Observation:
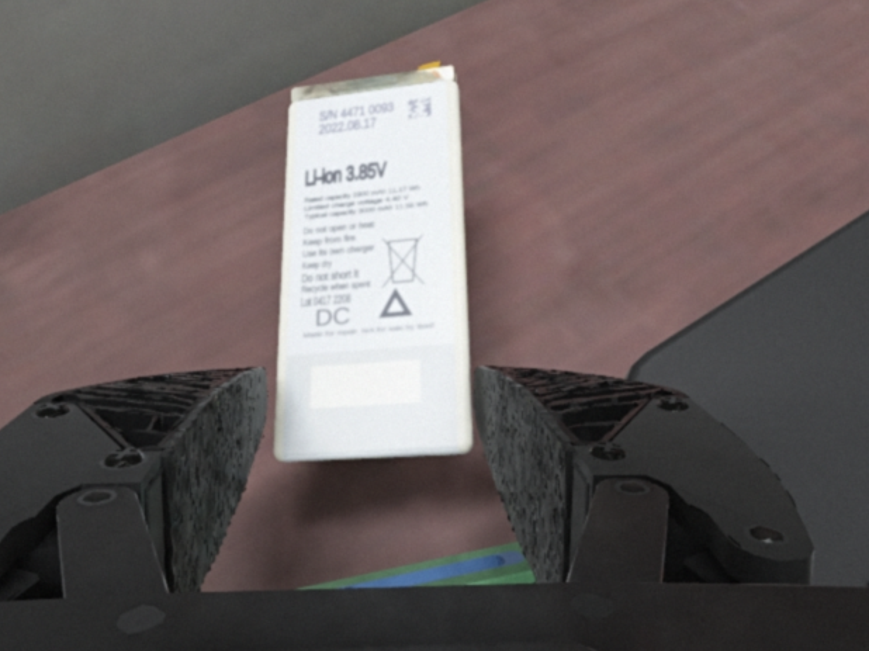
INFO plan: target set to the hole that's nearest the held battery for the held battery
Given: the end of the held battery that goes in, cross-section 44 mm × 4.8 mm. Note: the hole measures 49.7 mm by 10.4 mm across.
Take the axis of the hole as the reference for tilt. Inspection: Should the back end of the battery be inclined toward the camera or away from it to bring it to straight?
The back end should be inclined 10° toward the camera.
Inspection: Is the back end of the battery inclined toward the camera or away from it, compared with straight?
The back end is inclined 10° away from the camera.
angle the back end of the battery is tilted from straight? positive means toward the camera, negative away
-10°
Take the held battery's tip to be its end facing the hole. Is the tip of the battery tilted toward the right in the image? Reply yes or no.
no
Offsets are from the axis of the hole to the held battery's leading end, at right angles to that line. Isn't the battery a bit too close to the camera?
Yes
